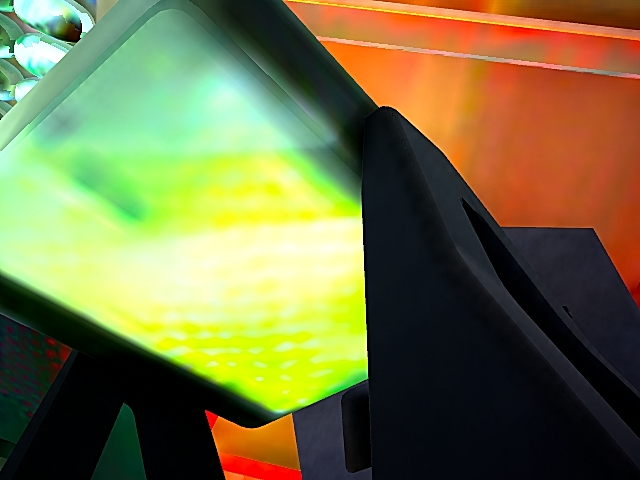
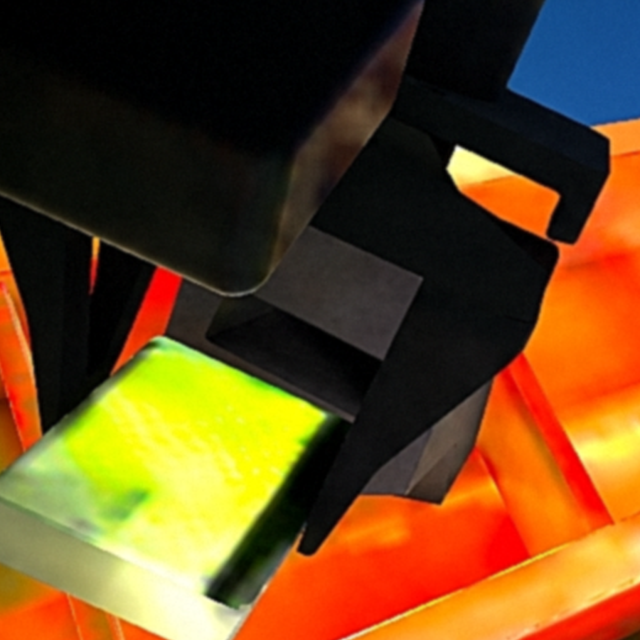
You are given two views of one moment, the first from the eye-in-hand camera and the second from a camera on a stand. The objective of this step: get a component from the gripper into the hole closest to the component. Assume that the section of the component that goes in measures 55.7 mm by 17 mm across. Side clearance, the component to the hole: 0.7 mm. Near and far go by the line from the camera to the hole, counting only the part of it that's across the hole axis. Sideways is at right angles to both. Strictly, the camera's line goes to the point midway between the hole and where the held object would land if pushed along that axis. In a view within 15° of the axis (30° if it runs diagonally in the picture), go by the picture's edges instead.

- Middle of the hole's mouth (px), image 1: (453,391)
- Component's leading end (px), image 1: (367,338)
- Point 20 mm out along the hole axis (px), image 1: (419,364)
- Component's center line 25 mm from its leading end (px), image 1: (270,267)
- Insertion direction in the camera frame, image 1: [0.49, 0.45, 0.75]
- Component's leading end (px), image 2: (248,403)
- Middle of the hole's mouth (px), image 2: (303,355)
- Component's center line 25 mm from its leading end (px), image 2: (198,460)
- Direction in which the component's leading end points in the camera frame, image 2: [0.18, -0.44, 0.88]
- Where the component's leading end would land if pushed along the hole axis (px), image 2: (312,366)
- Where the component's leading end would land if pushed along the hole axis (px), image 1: (436,390)
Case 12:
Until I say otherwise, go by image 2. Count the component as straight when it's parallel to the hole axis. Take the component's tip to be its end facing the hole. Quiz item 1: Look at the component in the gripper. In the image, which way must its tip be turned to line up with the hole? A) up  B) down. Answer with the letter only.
B
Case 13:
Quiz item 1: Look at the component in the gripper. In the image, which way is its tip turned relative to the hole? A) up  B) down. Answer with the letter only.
A
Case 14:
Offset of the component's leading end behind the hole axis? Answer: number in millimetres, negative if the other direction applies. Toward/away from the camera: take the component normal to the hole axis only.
-0.8
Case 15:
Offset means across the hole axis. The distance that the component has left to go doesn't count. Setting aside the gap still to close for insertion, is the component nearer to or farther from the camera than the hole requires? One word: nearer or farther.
nearer
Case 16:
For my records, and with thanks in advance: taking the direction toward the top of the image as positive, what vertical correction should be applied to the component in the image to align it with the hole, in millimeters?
+3.8 mm
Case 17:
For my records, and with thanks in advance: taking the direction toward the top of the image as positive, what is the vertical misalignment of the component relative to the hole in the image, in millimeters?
-3.8 mm
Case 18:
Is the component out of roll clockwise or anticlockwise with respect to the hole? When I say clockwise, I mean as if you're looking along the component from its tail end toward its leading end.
Clockwise
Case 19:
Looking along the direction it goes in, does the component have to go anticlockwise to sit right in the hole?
Yes
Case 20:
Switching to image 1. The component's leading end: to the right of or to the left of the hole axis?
Left
